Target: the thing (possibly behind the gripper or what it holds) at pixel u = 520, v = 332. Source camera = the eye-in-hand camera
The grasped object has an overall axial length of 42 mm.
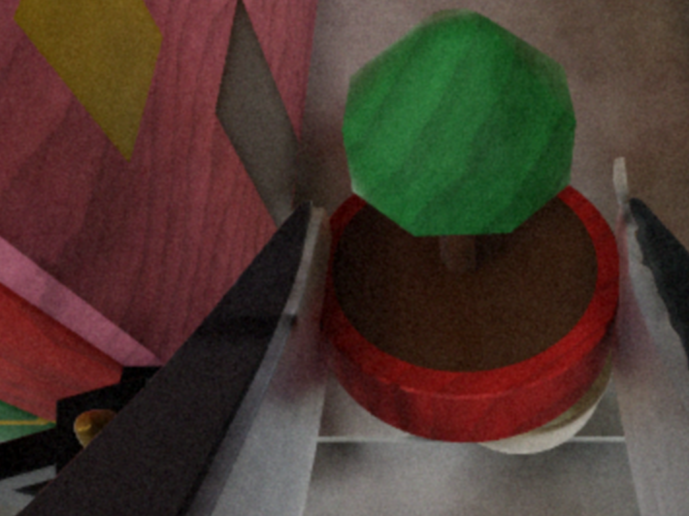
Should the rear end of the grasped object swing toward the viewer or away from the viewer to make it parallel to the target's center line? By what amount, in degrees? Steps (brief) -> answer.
If it were straight, the grasped object would be seen about 21° from end-on
It's seen about 37° from end-on
Its rear end leans 37 - 21 = 16° away from the viewer, so its leading end points toward the viewer
Answer: Toward, 16 degrees
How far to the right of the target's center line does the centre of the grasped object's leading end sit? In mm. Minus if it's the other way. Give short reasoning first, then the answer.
Leading end at (465, 307), target at (520, 332)
Gap along the axis ≈ 18.5 mm
Pushed straight on, it lands at (468, 350)
Its miss has a component of 51.3 px to the left
Scale that way ≈ 6.52 px/mm
Offset = 51.3 / 6.52 = 7.9 mm
Answer: -7.9
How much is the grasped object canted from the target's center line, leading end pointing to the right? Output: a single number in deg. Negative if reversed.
1
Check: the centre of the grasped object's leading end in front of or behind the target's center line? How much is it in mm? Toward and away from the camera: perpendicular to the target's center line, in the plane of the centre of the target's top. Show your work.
Leading end at (465, 307), target at (520, 332)
Gap along the axis ≈ 18.5 mm
Pushed straight on, it lands at (468, 350)
Its miss has a component of 21.1 px toward the viewer
Scale that way ≈ 6.29 px/mm
Offset = 21.1 / 6.29 = 3.4 mm
Answer: In front, 3.4 mm
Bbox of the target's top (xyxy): [425, 246, 615, 429]
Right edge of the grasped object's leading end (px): (613, 313)
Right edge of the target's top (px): (617, 338)
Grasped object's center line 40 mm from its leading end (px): (455, 44)
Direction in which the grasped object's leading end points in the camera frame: [0.06, 0.72, 0.69]
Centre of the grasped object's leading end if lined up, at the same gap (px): (526, 286)
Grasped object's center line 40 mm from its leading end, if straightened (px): (454, 133)
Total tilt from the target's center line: 16 degrees
